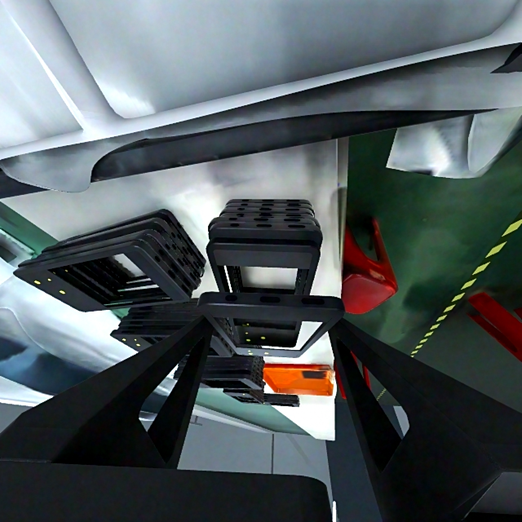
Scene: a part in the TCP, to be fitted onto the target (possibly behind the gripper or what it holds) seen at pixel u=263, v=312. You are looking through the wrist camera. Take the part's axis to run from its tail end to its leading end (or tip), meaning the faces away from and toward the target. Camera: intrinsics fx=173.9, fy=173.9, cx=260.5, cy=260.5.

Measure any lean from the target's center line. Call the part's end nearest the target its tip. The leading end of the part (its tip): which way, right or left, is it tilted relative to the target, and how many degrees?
Left, 2.0°

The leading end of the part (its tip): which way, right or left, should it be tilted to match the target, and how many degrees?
Right, 2.0°

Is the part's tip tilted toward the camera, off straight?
Yes.

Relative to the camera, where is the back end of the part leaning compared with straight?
Away from the camera

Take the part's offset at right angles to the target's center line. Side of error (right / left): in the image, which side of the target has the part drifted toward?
Right

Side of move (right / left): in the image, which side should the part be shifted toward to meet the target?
Left

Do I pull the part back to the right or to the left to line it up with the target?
left
